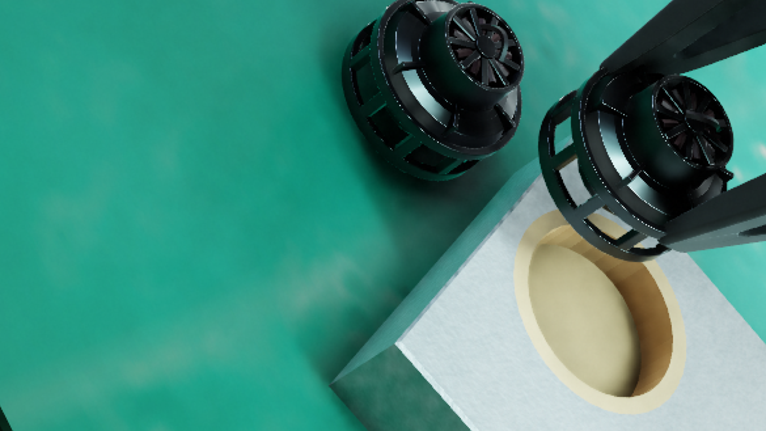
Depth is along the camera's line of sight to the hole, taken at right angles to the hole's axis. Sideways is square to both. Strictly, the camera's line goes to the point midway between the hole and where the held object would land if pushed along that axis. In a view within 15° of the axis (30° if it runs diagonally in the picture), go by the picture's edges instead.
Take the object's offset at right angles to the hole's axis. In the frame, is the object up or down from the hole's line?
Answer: It's up from the line in the frame.

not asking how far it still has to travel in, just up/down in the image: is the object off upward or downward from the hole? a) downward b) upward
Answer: b

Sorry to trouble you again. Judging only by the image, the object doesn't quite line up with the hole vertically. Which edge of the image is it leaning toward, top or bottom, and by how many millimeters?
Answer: Top, 22.2 mm
